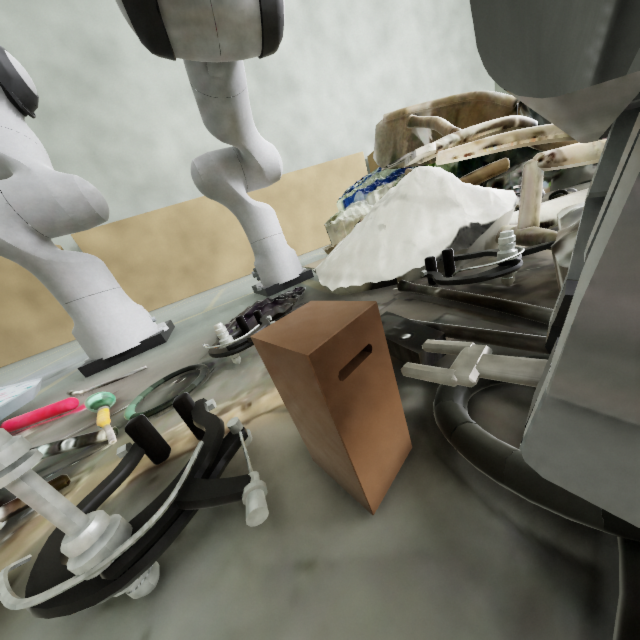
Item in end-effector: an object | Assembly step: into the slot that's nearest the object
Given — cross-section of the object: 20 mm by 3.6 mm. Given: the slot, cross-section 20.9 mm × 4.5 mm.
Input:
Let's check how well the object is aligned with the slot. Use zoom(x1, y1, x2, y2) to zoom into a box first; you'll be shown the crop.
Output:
zoom(280, 230, 560, 510)
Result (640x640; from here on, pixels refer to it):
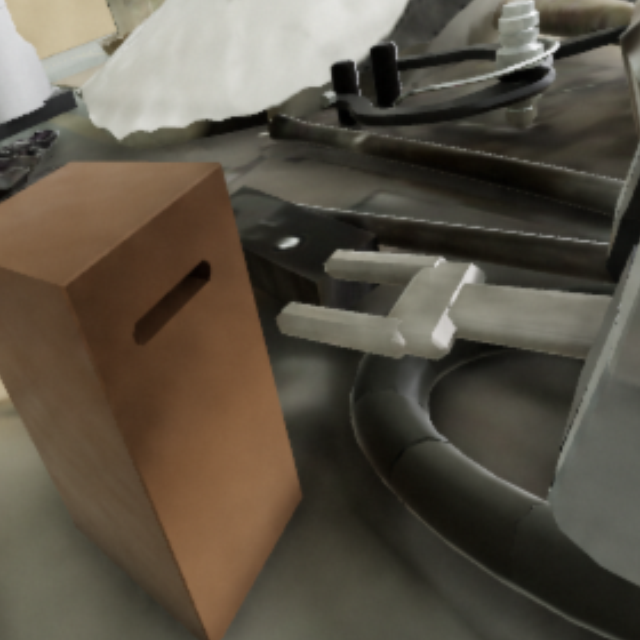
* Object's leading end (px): [306, 288]
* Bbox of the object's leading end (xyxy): [271, 251, 335, 331]
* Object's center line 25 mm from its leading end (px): [530, 318]
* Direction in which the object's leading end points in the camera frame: [-0.61, 0.01, 0.79]
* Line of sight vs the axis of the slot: 52°
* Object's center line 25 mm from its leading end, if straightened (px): [532, 334]
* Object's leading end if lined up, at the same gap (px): [276, 328]

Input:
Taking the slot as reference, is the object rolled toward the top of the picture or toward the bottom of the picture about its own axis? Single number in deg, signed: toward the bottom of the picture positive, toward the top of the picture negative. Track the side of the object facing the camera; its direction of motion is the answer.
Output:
-3

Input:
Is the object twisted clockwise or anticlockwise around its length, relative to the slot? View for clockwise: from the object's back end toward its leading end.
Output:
Clockwise

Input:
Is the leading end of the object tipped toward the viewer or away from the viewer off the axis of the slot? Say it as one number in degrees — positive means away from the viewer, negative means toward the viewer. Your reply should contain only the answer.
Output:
4

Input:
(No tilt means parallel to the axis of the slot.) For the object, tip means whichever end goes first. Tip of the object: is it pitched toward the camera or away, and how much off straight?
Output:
Away, 4°

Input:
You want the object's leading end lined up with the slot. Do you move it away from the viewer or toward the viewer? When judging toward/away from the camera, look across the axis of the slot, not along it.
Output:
Toward

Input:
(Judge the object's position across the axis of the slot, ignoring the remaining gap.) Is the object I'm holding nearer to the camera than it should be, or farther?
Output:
It's farther than it should be.

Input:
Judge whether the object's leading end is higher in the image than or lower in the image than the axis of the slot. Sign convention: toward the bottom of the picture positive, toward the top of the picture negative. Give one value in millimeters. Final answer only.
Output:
-7
